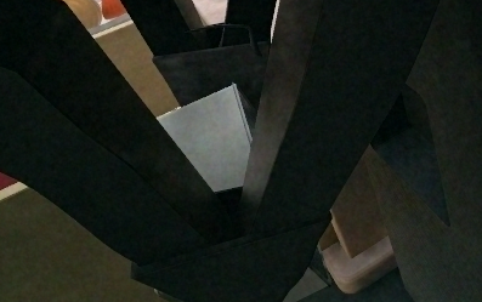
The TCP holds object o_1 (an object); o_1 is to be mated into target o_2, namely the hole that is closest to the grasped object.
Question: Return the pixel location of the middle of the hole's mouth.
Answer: (391, 127)
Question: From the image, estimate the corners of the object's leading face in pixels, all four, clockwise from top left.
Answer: (232, 76), (288, 155), (335, 289), (280, 236)
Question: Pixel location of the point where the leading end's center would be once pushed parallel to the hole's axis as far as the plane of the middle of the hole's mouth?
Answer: (391, 127)
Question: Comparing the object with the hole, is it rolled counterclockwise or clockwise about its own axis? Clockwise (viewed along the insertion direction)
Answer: Clockwise
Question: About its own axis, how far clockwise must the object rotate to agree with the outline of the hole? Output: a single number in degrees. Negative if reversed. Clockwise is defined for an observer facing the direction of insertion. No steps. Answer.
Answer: -19
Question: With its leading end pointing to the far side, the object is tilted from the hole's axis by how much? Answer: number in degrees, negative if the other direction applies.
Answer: -12
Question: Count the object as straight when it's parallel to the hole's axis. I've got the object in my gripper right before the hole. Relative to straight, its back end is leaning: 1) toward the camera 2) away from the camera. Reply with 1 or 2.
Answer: 2
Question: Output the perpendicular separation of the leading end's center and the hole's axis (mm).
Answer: 0.1
